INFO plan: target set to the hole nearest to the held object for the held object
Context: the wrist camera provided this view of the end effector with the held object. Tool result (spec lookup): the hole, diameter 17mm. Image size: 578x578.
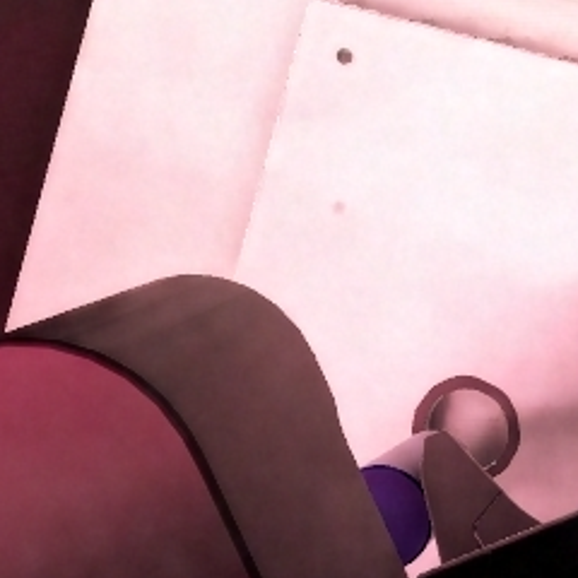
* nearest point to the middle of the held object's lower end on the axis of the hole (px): x=454, y=441
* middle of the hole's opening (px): x=465, y=431

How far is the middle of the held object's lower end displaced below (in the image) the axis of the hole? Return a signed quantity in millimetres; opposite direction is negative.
6

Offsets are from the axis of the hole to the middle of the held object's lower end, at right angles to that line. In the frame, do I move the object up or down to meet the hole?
up

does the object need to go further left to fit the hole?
no

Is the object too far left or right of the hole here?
left
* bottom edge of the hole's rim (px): x=465, y=474

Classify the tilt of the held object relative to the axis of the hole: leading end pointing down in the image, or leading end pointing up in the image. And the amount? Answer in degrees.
0 degrees
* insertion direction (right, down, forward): [0.10, 0.00, 0.99]
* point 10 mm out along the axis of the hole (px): x=459, y=436
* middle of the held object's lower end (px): x=433, y=472
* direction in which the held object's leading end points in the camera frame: [0.12, 0.00, 0.99]

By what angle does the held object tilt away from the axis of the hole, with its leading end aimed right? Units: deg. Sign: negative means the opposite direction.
1

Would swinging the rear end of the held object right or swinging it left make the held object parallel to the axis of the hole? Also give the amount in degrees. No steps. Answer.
right, 1 degree
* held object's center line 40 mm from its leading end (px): x=390, y=507

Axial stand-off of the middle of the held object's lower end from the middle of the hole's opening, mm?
Hard to tell when looking along the axis: about 0 to 20 mm. A side view would settle it.
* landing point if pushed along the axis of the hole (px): x=446, y=461
